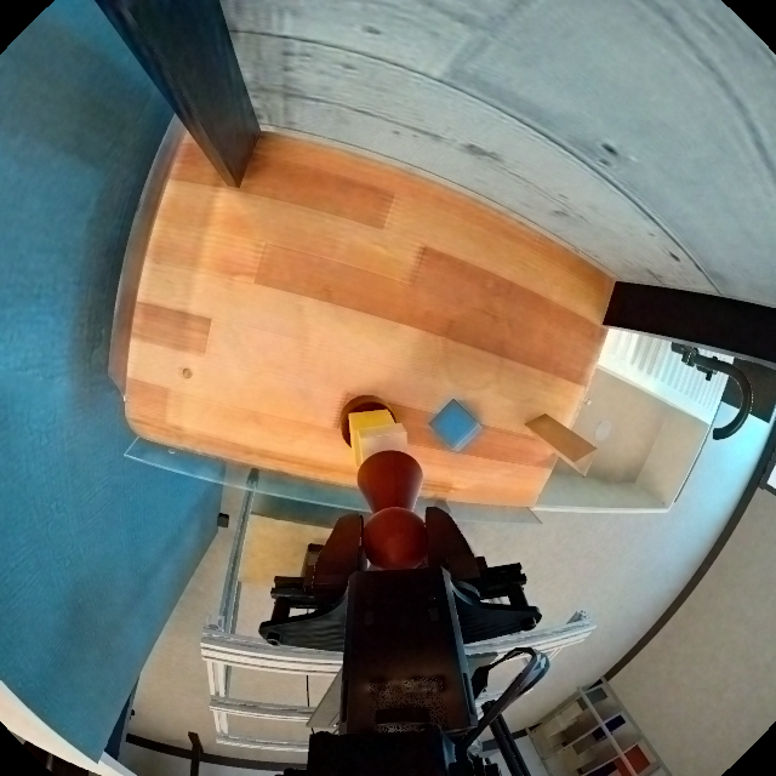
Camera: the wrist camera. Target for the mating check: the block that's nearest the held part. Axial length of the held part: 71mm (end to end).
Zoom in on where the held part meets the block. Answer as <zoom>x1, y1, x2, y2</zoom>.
<zoom>290, 400, 530, 640</zoom>
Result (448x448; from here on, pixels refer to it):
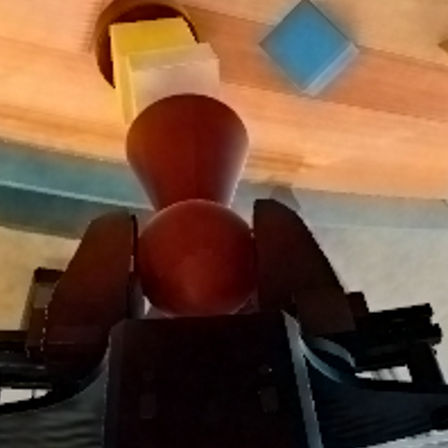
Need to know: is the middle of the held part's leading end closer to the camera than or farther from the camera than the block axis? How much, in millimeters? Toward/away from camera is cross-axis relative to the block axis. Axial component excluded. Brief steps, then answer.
Leading end at (187, 145), block at (178, 104)
Gap along the axis ≈ 11.9 mm
Pushed straight on, it lands at (179, 126)
Its miss has a component of 21.7 px farther from the camera
Scale that way ≈ 2.54 px/mm
Offset = 21.7 / 2.54 = 8.5 mm
Final answer: 8.5 mm farther
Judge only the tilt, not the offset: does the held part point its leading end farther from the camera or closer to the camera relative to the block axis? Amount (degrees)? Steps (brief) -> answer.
If it were straight, the held part would be seen about 35° from end-on
It's seen about 32° from end-on
Its tail end leans 35 - 32 = 3° closer to the camera, so its leading end points farther from the camera
Final answer: 3° farther
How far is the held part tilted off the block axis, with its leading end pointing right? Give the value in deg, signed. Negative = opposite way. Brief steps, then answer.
Leading end at (187, 145)
50 mm back along its center line: (195, 248)
If it were straight, that would be at (227, 247)
The difference has a component of 30.0 px left
At about 3.91 px/mm, that's 30.0 / 3.91 = 7.7 mm
Its tail end leans asin(7.7 / 50) = 9° that way, so its leading end points right
Final answer: 9
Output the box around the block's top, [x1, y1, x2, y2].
[131, 58, 222, 147]
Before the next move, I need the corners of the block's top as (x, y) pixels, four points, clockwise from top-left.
(131, 72), (218, 58), (222, 133), (140, 147)
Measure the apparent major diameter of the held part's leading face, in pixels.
123
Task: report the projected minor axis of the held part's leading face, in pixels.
102
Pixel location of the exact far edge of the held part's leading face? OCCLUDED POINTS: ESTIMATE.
(205, 192)
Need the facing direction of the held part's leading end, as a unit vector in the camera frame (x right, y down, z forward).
[-0.03, -0.30, 0.95]
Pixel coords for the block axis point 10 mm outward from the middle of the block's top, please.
(184, 119)
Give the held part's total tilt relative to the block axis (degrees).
10
